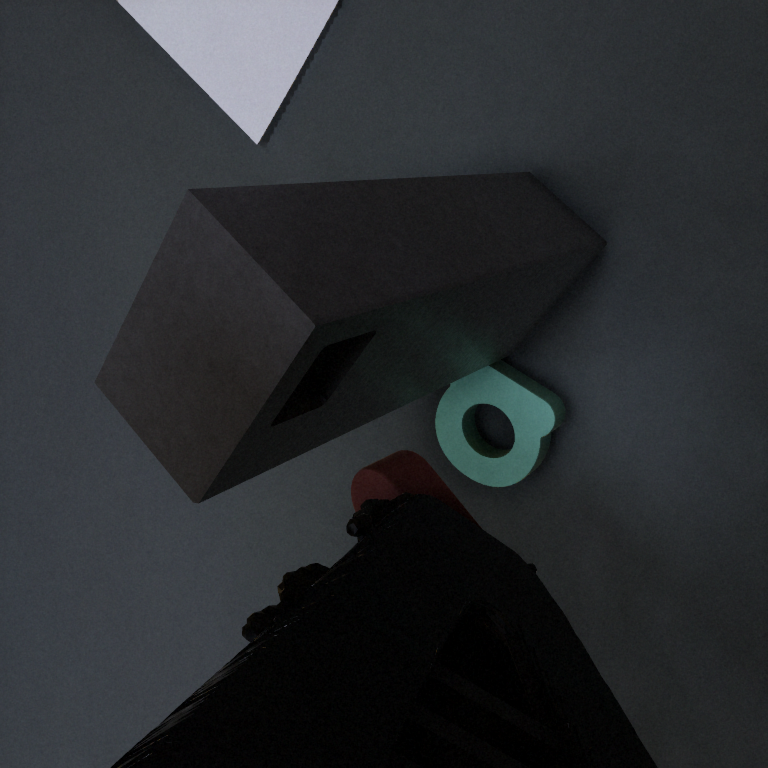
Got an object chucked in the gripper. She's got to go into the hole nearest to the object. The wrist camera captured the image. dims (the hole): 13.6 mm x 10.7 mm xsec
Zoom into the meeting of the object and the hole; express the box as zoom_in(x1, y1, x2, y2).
zoom_in(210, 250, 490, 530)
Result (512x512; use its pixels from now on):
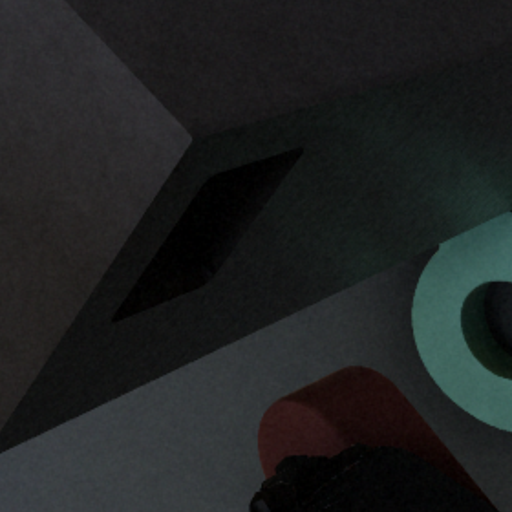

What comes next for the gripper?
Tilt the object's back end 4 degrees to the right and 6 degrees away from the viewer, pivoting on its leading end. Twist it 14 degrees clockwise, as seen from its back end. Move the object 2.6 mm to the right. Then push it straight in.

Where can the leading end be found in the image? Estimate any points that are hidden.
(298, 394)

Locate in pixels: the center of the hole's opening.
(208, 234)

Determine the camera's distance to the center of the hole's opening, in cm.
9.6 cm

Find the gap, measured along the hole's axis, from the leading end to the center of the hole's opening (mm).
11.5

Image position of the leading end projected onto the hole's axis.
(329, 366)

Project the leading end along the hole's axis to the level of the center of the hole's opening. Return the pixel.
(177, 262)

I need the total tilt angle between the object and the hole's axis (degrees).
7
